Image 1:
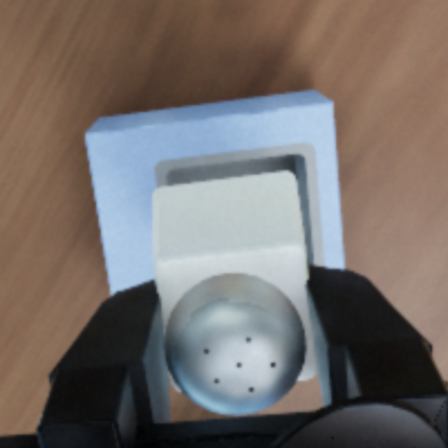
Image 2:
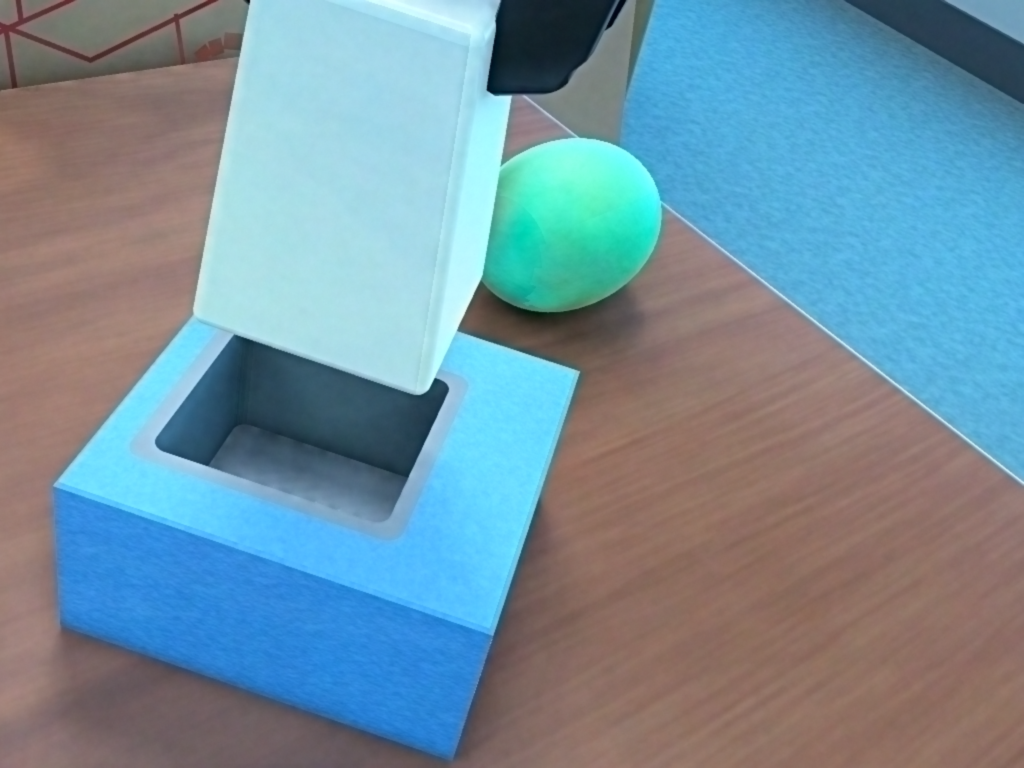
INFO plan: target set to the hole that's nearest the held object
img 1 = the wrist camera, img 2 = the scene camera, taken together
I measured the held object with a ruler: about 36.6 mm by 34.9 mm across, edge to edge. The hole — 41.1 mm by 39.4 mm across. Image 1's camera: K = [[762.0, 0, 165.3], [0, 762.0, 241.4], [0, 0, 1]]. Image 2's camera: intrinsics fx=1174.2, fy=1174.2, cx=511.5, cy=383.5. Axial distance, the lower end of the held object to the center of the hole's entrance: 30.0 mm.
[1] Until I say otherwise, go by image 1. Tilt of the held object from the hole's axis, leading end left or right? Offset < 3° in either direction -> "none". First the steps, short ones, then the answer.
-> Leading end at (230, 242)
50 mm back along its center line: (236, 313)
If it were straight, that would be at (241, 315)
The difference has a component of 4.3 px left
At about 5.03 px/mm, that's 4.3 / 5.03 = 0.9 mm
Its rear end leans asin(0.9 / 50) = 1° that way, so its leading end points right
Answer: none

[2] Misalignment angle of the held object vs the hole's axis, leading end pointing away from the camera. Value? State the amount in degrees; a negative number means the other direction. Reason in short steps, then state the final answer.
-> Leading end at (230, 242)
50 mm back along its center line: (236, 313)
If it were straight, that would be at (241, 315)
The difference has a component of 2.9 px towards the camera
At about 4.67 px/mm, that's 2.9 / 4.67 = 0.6 mm
Its rear end leans asin(0.6 / 50) = 1° that way, so its leading end points away from the camera
Answer: 1

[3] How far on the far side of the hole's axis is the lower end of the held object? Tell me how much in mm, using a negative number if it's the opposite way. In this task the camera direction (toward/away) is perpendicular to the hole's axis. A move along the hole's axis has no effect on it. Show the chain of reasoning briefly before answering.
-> Image 1: leading end at (230, 242), hole at (241, 225)
Image 2: leading end at (345, 297), hole at (311, 413)
Let g be the gap along the axis, d the offset away from image 1's camera, and s the offset to the right in image 1
s ≈ -3.9 mm
In image 1 it looks 3.8 mm out along the axis: 0.27 g + 0.96 d + 0.03 s = 3.8
In image 2 it looks 18.6 mm out along the axis: 0.74 g + 0.66 d + 0.14 s = 18.6
Solving: g = 29.7 mm, d = -4.3 mm
Answer: -4.3

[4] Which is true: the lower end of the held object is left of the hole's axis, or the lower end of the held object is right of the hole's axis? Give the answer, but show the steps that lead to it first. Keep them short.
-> Leading end at (230, 242), hole at (241, 225)
Gap along the axis ≈ 30.0 mm
Pushed straight in, it lands at (226, 214)
Its miss has a component of 13.0 px left
Scale that way ≈ 3.34 px/mm
Offset = 13.0 / 3.34 = 3.9 mm
Answer: Left
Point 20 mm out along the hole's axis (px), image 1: (245, 245)
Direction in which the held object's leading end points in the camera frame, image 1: [0.06, -0.28, 0.96]
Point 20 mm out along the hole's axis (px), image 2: (323, 324)
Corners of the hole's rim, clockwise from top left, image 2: (247, 316), (452, 383), (385, 526), (149, 446)
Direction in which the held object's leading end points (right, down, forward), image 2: [-0.22, 0.73, 0.64]
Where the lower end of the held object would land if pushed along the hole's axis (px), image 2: (324, 435)

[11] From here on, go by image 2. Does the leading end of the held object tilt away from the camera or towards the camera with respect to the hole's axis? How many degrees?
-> 1° away

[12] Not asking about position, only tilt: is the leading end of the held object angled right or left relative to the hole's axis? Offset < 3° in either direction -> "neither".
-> neither
